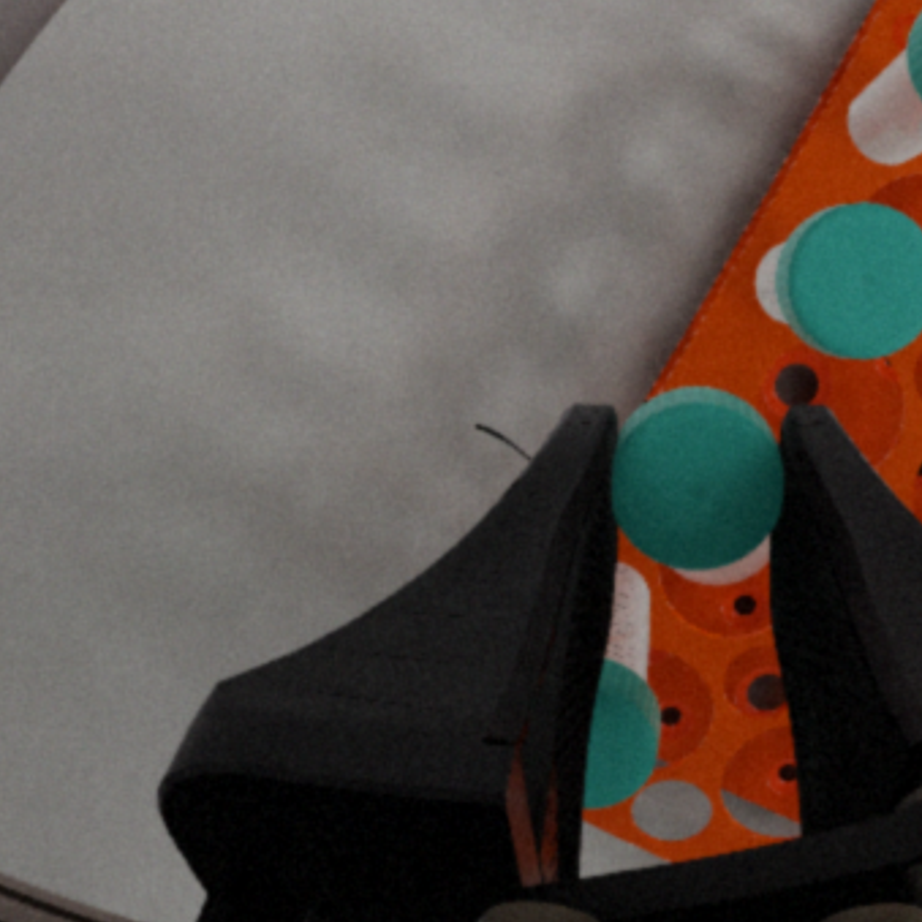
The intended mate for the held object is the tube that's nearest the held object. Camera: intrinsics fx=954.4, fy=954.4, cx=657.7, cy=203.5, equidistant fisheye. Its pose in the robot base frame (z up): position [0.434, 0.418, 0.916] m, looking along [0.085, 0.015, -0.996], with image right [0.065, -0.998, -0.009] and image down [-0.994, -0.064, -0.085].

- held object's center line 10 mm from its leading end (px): (697, 489)
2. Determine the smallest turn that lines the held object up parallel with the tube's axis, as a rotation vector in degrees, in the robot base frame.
[1, 2, 0]
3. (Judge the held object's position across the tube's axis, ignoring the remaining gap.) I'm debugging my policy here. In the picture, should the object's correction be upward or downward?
Downward
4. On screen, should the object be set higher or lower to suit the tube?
lower
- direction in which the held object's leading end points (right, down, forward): [0.02, 0.05, 1.00]
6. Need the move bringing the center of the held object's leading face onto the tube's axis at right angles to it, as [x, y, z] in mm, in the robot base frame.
[-7.6, -3.5, 0.0]
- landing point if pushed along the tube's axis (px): (695, 465)
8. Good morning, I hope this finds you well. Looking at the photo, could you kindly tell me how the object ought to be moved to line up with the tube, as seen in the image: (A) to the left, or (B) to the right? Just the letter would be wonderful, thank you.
B
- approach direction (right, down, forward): [0.01, 0.09, 1.00]
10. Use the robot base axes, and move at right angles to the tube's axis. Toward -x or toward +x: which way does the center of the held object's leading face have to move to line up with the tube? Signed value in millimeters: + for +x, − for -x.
-7.6
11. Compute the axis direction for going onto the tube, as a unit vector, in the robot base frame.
[0.00, 0.00, -1.00]
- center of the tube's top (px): (718, 523)
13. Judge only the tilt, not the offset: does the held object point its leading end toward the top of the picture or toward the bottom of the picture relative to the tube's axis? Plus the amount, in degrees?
up, 2 deg
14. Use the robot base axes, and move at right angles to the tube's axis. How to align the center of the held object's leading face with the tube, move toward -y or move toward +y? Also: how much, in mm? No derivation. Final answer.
-y, 3.5 mm
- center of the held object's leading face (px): (695, 469)
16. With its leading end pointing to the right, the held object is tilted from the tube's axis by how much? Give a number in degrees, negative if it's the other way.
+1
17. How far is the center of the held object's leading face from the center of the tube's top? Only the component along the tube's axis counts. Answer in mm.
Hard to tell from nearly end-on: probably 0 to 13 mm. A look from the side would settle it.
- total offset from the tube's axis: 8.4 mm
